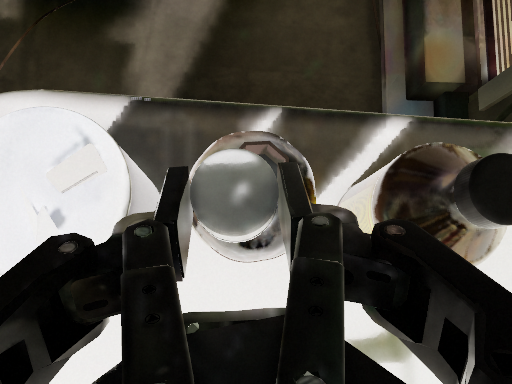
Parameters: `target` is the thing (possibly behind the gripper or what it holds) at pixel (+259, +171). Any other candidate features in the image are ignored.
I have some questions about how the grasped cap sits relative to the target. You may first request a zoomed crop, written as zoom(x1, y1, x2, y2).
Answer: zoom(160, 100, 360, 300)
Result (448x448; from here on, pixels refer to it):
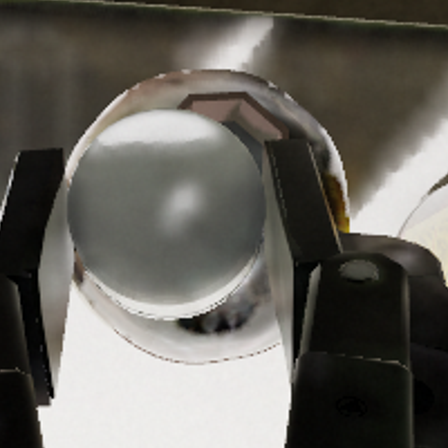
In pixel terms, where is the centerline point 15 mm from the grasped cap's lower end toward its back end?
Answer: [168, 210]
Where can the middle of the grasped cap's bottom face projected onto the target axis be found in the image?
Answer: [224, 151]
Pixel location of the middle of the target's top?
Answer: [221, 159]
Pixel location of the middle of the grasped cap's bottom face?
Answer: [169, 225]
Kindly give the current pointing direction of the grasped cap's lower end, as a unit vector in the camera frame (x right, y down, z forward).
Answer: [-0.04, 0.16, 0.99]
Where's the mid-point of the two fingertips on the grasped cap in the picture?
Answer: [168, 194]
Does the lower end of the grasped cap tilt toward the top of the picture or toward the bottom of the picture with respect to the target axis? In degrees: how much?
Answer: 1° down
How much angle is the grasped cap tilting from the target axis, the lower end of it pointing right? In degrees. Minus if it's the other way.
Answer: 1
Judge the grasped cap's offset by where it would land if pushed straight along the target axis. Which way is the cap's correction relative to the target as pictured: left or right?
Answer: Right
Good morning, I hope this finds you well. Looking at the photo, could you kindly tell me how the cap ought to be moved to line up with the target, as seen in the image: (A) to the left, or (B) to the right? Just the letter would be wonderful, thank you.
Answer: B
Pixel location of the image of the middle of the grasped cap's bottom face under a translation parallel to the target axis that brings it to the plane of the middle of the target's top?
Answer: [168, 230]
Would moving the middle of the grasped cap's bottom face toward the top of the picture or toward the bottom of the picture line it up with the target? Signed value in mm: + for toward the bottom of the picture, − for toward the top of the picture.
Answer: -12.4
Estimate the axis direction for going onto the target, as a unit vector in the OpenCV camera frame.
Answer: [-0.05, 0.15, 0.99]
